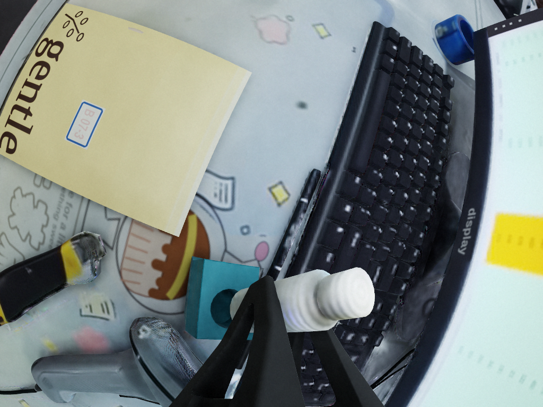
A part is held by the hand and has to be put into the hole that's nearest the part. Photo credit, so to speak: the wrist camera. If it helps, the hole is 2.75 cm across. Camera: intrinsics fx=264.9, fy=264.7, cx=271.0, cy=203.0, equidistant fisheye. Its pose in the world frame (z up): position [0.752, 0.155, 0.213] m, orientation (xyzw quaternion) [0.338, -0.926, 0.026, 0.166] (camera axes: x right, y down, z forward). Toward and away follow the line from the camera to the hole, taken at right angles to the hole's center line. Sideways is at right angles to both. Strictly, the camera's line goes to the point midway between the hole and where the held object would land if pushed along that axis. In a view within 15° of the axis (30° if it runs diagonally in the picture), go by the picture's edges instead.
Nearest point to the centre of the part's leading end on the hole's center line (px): (247, 313)
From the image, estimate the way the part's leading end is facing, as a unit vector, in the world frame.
[-0.01, 0.55, -0.83]
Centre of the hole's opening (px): (229, 308)
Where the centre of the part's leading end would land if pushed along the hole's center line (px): (230, 306)
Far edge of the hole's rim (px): (247, 313)
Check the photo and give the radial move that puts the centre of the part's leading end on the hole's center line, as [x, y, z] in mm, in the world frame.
[-0.4, 1.8, 0.8]
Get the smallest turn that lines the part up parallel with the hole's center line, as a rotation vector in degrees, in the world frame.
[-11, -1, 0]
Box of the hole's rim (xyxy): [210, 288, 248, 328]
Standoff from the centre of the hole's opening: 25.7 mm
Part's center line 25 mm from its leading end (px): (274, 307)
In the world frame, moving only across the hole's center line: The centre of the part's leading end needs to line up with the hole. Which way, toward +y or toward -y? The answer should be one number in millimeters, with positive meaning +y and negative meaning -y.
1.8
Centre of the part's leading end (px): (248, 310)
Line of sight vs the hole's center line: 24°
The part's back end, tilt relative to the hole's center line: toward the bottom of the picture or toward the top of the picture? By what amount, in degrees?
11° up
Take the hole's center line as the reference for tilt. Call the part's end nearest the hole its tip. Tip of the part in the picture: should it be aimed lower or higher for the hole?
higher
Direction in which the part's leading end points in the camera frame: [-0.60, 0.38, 0.70]
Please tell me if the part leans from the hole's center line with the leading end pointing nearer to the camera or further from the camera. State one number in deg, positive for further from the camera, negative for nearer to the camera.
-2
